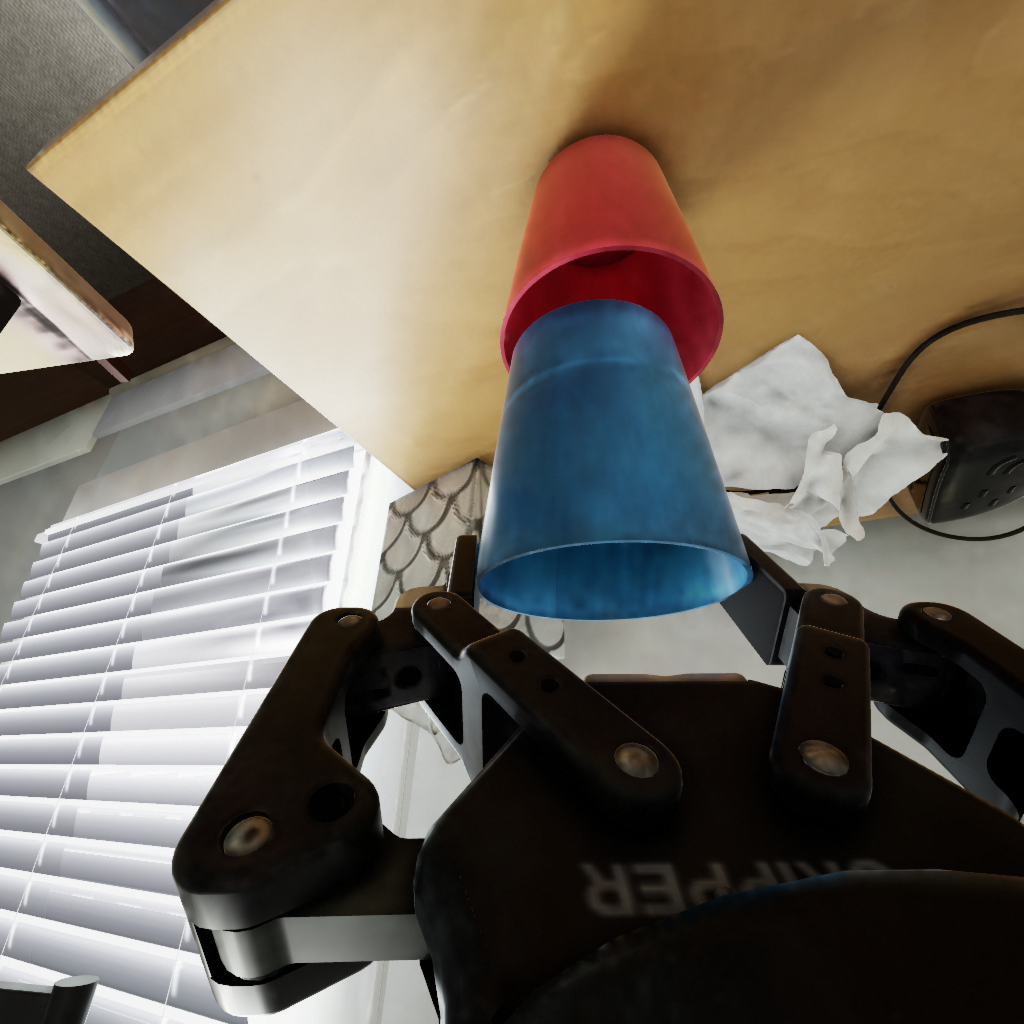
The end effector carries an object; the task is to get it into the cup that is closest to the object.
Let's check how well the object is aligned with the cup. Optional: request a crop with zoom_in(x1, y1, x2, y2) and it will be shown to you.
zoom_in(300, 70, 860, 630)
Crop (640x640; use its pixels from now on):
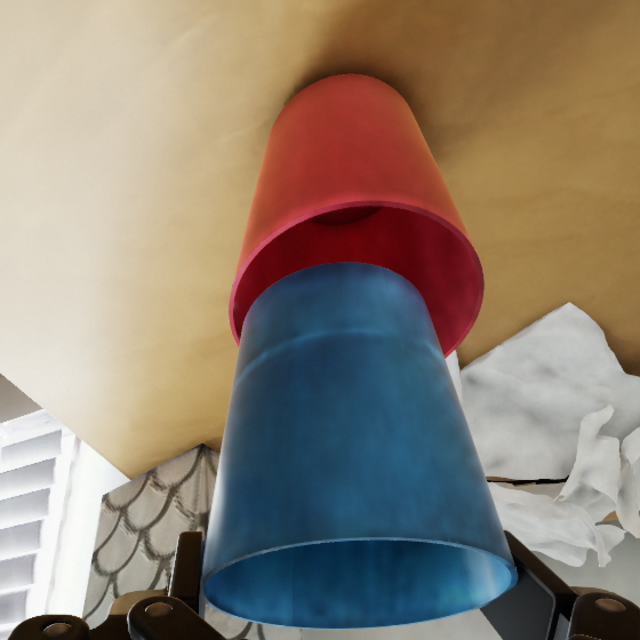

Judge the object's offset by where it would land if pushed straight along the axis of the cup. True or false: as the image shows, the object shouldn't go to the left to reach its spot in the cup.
True

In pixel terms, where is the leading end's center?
[333, 332]

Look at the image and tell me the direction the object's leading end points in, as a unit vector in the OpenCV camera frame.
[0.01, -0.91, 0.42]

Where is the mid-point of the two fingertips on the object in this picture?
[335, 549]

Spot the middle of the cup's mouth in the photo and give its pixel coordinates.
[352, 315]

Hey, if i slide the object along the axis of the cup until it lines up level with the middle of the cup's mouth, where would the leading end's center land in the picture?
[332, 321]

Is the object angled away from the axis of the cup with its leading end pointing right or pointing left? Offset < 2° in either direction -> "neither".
neither

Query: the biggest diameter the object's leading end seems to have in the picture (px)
188

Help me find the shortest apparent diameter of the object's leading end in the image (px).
125

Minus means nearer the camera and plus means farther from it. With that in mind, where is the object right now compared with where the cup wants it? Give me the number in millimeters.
+1.4 mm

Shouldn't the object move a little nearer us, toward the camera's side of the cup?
Yes

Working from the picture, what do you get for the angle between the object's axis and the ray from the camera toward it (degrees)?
49

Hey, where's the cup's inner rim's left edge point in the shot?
[235, 330]

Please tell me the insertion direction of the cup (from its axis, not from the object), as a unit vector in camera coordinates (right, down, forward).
[0.04, -0.88, 0.48]

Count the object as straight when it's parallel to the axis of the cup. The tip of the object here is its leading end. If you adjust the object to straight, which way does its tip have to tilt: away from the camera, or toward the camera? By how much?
Away from the camera, 4 degrees

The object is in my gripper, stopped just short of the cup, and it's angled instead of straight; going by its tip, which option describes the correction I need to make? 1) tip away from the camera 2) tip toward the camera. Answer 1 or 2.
1

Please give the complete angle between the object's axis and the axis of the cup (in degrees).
4

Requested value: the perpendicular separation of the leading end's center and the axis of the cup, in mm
6.3
